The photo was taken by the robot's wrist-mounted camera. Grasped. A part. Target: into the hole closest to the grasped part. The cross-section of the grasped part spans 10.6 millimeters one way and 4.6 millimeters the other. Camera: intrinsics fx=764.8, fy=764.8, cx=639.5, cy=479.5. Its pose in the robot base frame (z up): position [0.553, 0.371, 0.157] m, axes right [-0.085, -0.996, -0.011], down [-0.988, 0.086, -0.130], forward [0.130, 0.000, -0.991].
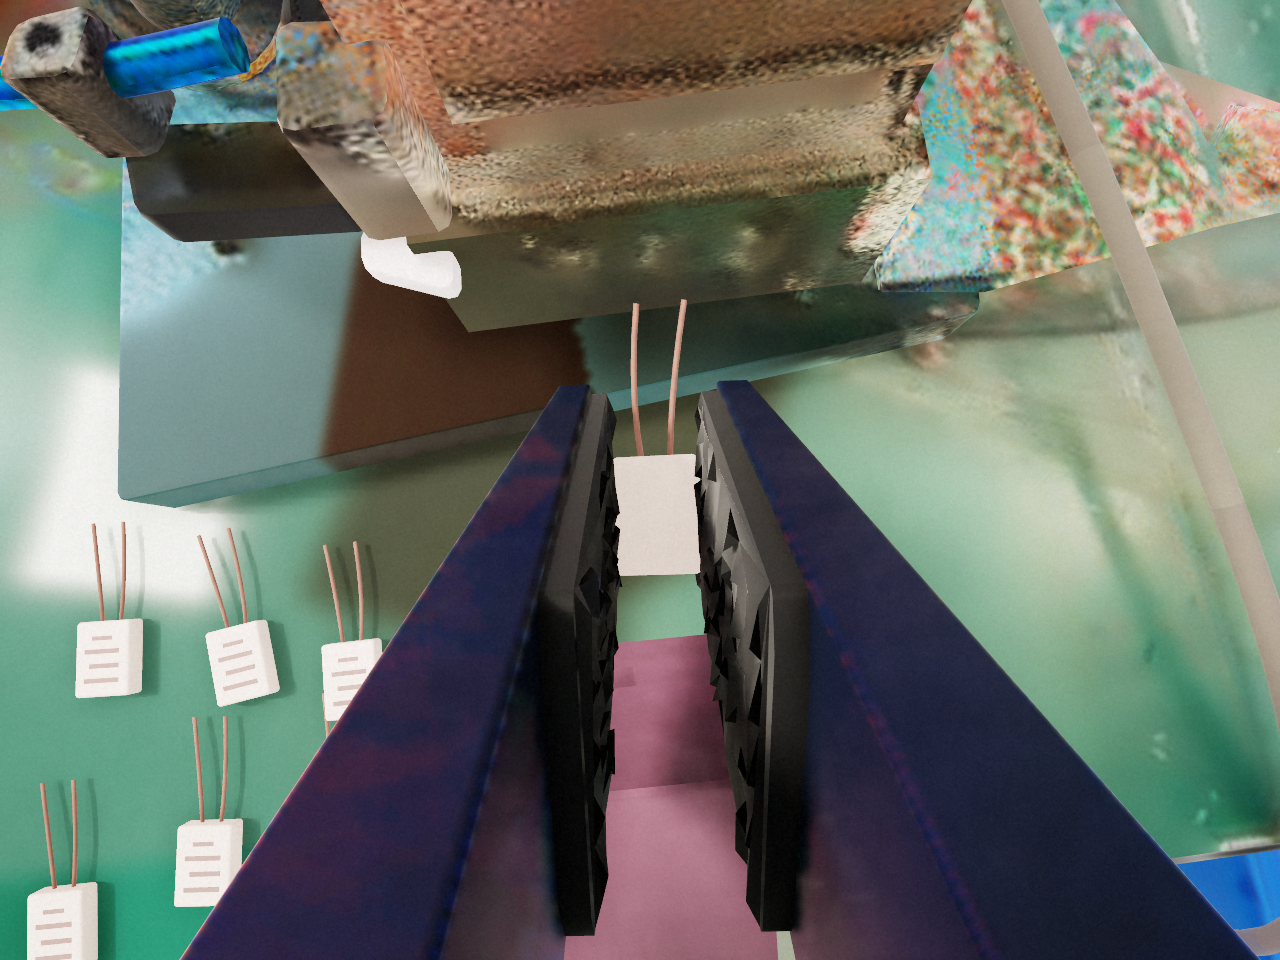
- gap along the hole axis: 15 mm
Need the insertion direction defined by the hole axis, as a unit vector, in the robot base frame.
[-0.93, -0.01, -0.36]
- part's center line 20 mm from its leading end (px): [654, 414]
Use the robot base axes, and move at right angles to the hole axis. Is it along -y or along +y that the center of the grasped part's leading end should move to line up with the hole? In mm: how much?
10 mm +y
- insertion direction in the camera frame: [0.09, 0.97, 0.24]
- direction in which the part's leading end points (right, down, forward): [0.03, 1.00, -0.08]
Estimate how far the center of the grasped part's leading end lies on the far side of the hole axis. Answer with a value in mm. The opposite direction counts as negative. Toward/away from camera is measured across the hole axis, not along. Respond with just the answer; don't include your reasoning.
-3
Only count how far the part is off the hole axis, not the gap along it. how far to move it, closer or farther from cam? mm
farther, 3 mm
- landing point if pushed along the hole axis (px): [669, 683]
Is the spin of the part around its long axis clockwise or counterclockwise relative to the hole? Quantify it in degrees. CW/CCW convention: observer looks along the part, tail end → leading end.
9 deg clockwise
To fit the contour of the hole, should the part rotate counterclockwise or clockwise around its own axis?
counterclockwise
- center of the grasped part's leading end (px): [659, 574]
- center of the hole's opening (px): [594, 679]
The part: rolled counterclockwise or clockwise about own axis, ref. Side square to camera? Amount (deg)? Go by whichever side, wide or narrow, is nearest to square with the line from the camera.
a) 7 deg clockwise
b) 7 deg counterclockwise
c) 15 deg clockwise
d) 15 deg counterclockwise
a
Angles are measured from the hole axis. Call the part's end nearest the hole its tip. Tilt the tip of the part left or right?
Right
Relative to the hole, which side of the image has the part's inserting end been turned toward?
Left
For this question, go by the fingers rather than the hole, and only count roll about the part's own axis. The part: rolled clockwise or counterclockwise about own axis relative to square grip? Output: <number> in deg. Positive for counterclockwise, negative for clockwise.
-8
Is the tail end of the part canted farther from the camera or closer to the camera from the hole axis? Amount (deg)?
18 deg farther
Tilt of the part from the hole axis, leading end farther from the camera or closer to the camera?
closer
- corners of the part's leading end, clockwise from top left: [614, 576], [620, 574], [703, 572], [701, 573]
